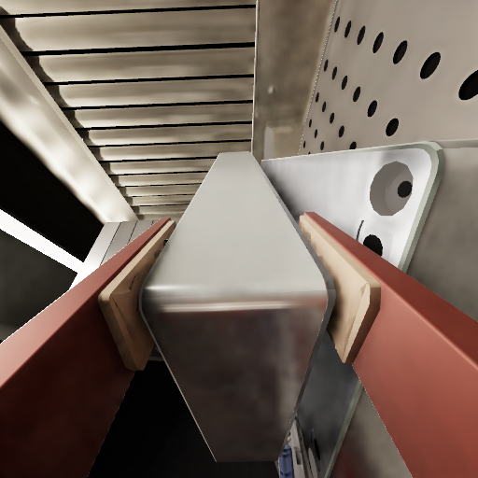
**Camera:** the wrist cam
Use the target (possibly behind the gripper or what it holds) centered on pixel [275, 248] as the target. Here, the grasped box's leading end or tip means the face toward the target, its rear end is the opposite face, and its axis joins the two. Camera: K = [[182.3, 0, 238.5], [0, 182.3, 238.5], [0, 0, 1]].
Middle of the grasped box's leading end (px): (260, 251)
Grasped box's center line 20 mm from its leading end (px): (240, 252)
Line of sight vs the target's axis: 79°
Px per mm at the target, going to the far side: 0.2
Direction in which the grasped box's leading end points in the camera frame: [1.00, -0.05, -0.01]
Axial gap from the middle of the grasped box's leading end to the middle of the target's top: 13.3 mm
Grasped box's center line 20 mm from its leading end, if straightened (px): (240, 252)
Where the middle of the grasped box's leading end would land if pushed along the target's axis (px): (273, 250)
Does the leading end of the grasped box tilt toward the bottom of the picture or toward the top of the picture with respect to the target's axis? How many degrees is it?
1° up
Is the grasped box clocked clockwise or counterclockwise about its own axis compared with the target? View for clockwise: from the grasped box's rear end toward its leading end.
Clockwise
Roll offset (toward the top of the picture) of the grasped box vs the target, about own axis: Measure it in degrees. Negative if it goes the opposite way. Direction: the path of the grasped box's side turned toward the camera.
-9
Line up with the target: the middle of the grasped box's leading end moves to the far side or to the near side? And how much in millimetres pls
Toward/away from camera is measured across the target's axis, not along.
Unclear from this view: probably between 14.0 mm to the near side and 6.0 mm to the far side. A closer look or another angle would help.
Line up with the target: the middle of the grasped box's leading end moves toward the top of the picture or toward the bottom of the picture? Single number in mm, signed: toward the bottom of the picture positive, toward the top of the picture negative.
-2.4
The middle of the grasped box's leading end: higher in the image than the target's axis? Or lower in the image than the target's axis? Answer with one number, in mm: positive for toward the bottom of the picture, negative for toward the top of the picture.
2.4
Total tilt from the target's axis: 1°
